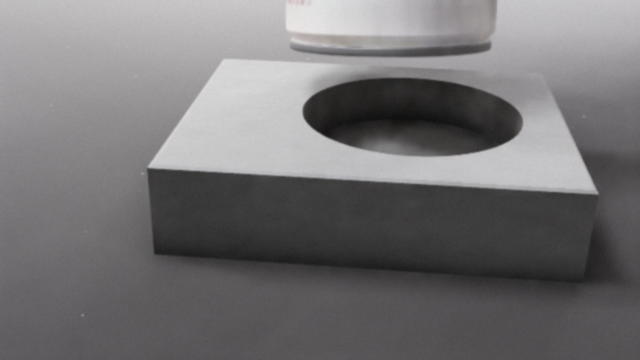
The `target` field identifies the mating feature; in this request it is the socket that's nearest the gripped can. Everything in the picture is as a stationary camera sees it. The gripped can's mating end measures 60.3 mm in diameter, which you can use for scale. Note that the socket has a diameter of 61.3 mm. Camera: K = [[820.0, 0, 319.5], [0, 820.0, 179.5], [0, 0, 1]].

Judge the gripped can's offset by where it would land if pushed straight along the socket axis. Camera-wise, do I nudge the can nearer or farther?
nearer

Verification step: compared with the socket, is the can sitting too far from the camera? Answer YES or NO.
YES

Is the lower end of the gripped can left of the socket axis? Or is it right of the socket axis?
Left

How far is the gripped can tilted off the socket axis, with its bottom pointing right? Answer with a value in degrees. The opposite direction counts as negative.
+2

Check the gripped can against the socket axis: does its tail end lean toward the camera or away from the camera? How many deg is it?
11° away

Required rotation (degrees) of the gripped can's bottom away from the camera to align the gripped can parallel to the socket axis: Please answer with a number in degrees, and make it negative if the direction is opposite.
+11

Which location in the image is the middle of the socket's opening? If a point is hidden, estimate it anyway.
(411, 112)

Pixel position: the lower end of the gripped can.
(389, 48)

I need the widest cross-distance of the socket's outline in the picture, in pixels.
220

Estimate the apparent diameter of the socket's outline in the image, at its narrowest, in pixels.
78

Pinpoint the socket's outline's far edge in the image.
(412, 78)

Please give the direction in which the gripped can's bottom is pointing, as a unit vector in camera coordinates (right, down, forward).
[0.00, 0.97, 0.24]

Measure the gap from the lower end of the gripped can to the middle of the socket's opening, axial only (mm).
13.4

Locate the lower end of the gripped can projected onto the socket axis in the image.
(414, 66)

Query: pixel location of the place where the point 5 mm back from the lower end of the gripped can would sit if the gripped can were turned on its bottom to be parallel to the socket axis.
(390, 31)

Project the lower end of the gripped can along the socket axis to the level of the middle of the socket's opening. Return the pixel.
(387, 92)
